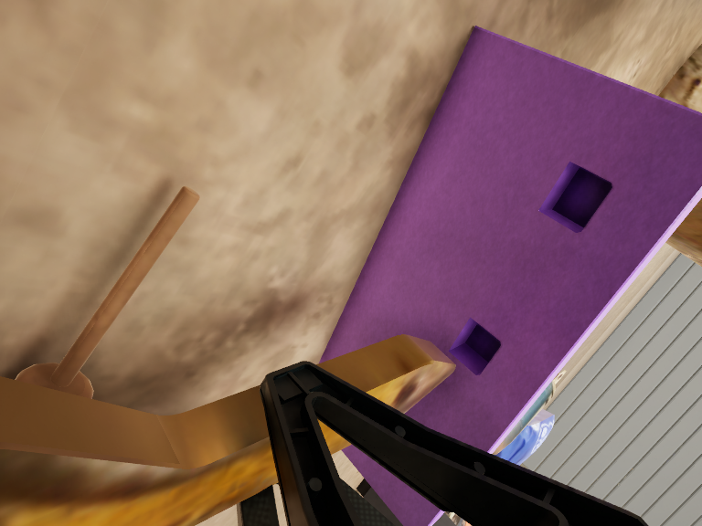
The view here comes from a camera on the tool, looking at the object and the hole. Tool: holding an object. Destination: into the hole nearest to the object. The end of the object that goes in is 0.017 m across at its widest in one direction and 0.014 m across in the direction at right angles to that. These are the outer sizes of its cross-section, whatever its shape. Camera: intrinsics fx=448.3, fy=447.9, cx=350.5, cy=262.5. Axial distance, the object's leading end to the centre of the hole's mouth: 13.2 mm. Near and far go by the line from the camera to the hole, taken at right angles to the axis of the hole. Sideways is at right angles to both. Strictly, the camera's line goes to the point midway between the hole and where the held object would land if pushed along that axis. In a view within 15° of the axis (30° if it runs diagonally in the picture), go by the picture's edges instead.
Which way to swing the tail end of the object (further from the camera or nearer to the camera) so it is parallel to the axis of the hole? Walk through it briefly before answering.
Leading end at [443, 355]
50 mm back along its center line: [347, 399]
If it were straight, that would be at [358, 400]
The difference has a component of 9.9 px further from the camera
At about 2.24 px/mm, that's 9.9 / 2.24 = 4.4 mm
Its tail end leans asin(4.4 / 50) = 5° that way, so its leading end points nearer to the camera
Answer: Nearer

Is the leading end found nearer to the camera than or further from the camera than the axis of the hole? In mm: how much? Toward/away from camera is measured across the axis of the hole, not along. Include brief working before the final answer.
Leading end at [443, 355], hole at [474, 347]
Gap along the axis ≈ 13.2 mm
Pushed straight in, it lands at [460, 347]
Its miss has a component of 11.6 px further from the camera
Scale that way ≈ 2.14 px/mm
Offset = 11.6 / 2.14 = 5.4 mm
Answer: Further, 5.4 mm

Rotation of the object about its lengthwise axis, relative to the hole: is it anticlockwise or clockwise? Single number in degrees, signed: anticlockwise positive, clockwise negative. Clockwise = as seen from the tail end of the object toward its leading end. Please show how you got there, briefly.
Across its leading end, its midline runs from [431, 343] to [457, 368]
Matched to the hole, that would run from [431, 343] to [456, 368]
So it's rolled about 1° anticlockwise
Answer: 1
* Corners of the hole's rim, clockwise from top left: [470, 317], [502, 343], [478, 377], [448, 351]
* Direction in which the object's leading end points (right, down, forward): [0.73, -0.13, 0.67]
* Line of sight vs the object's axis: 40 degrees
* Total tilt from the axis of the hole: 5 degrees
